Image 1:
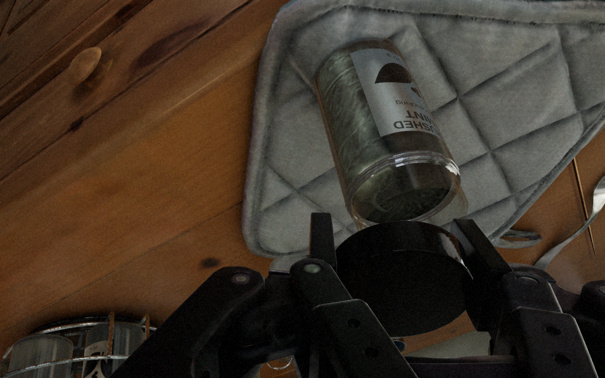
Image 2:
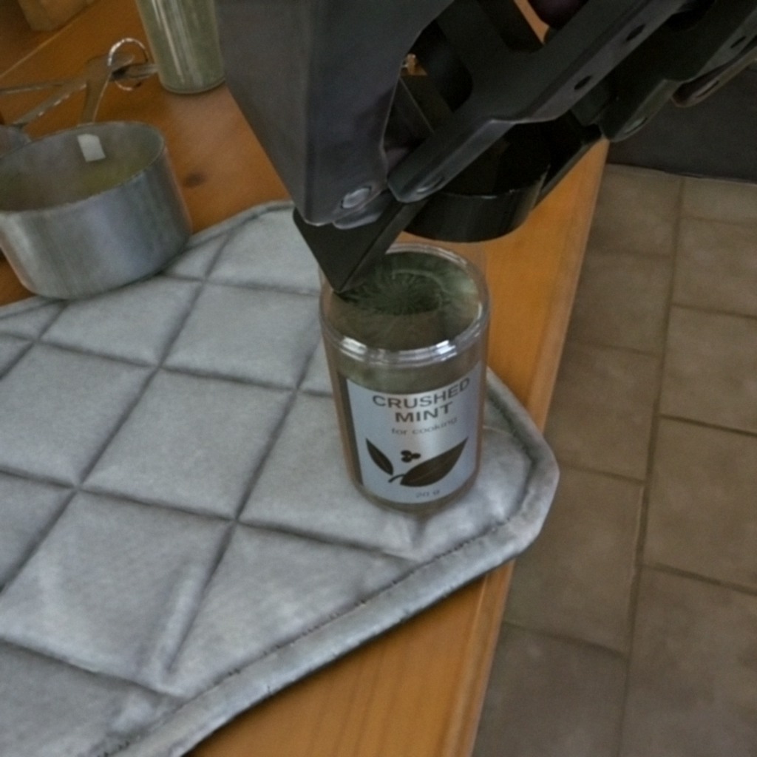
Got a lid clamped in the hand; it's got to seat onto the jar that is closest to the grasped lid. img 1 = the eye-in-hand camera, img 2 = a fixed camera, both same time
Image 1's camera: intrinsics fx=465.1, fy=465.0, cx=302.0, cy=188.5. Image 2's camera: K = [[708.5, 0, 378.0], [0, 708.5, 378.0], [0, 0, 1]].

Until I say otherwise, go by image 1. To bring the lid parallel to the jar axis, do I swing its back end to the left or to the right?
Right

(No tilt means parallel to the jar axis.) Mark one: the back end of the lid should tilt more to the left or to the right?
right

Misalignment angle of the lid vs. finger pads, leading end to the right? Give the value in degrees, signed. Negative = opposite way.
-1

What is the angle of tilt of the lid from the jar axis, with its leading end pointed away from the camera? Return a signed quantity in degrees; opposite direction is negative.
13

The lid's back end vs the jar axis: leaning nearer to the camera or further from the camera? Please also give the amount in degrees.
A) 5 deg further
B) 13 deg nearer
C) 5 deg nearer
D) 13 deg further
B

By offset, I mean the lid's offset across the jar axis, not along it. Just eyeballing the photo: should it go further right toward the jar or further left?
It should go further right.

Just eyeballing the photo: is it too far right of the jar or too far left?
It's too far left.

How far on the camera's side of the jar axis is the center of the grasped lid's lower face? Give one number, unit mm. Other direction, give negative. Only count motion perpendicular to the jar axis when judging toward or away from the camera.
4.0

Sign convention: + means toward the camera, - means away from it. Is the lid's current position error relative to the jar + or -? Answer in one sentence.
The error is +.
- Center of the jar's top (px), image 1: (413, 221)
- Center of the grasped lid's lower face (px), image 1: (396, 268)
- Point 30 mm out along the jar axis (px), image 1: (441, 297)
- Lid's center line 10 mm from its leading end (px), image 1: (400, 292)
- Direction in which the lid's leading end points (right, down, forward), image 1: [0.02, -0.65, 0.76]
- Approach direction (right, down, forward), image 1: [-0.15, -0.77, 0.62]
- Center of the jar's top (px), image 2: (401, 259)
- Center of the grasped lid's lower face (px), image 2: (436, 177)
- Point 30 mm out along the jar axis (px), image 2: (394, 146)
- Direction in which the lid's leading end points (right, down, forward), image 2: [-0.17, 0.62, 0.77]
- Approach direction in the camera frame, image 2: [0.07, 0.65, 0.75]
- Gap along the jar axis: 17.5 mm
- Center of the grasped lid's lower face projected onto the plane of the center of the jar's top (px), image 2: (437, 239)
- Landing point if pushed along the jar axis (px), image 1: (382, 225)

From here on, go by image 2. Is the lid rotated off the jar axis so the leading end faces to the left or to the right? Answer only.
Left

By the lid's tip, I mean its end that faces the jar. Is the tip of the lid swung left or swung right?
It's swung left.
